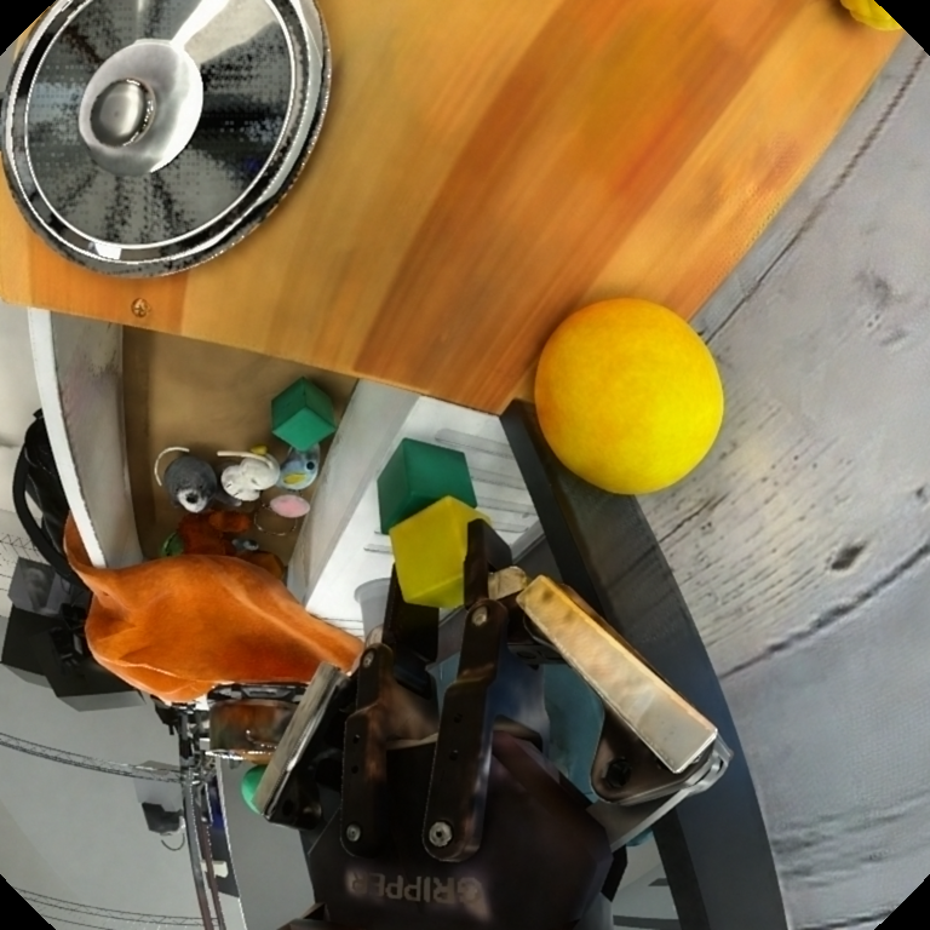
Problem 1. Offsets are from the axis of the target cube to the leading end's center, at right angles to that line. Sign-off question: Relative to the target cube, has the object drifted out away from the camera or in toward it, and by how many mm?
In toward the camera, 3 mm
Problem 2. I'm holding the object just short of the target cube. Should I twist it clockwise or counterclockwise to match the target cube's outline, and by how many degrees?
Counterclockwise, 24 degrees.
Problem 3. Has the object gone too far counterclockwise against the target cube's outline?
No
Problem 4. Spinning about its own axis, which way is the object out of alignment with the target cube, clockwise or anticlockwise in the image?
It's out clockwise.
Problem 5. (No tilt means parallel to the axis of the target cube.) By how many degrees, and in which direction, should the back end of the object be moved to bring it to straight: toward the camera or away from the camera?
5°, toward the camera
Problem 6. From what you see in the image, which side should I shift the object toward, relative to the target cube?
The left
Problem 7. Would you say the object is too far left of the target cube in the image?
No
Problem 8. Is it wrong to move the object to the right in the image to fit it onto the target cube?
Yes
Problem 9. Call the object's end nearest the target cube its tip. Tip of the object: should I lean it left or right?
Right.
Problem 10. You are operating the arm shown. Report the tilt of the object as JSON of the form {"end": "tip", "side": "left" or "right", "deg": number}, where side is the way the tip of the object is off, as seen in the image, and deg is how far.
{"end": "tip", "side": "left", "deg": 3}
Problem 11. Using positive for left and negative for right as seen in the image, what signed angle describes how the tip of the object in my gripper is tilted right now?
3°
